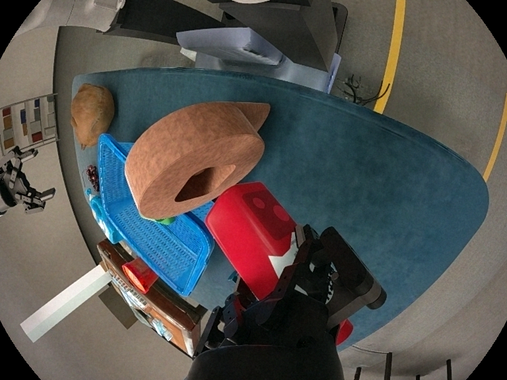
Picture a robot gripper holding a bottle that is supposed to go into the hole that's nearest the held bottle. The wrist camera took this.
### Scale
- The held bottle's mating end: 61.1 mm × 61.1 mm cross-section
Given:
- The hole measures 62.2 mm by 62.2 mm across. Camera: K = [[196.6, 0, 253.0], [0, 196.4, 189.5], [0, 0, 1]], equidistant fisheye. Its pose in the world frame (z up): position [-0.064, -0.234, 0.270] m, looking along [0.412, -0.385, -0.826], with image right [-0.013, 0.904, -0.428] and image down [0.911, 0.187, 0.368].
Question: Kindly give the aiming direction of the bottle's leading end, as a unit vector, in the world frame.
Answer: [-0.51, -0.80, -0.31]
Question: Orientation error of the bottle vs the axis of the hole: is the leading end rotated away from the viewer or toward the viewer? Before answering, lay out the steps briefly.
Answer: If it were straight, the bottle would be seen about 79° from end-on
It's seen about 68° from end-on
Its rear end leans 79 - 68 = 11° toward the viewer, so its leading end points away from the viewer
Answer: Away
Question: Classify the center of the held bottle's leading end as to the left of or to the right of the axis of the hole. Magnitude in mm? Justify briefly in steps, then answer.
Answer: Leading end at (232, 201), hole at (205, 183)
Gap along the axis ≈ 30.7 mm
Pushed straight in, it lands at (218, 177)
Its miss has a component of 14.5 px to the right
Scale that way ≈ 0.94 px/mm
Offset = 14.5 / 0.94 = 15.4 mm
Answer: 15.4 mm right
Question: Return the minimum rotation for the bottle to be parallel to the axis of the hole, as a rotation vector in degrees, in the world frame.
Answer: [-2, 5, -10]
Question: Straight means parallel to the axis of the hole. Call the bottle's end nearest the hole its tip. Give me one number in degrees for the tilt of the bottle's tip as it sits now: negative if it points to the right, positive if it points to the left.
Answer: +4°
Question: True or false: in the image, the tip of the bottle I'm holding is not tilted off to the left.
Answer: False
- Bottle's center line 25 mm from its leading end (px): (246, 219)
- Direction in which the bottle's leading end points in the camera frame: [-0.59, -0.73, 0.35]
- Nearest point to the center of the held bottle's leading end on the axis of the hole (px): (219, 208)
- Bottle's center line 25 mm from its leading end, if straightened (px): (245, 221)
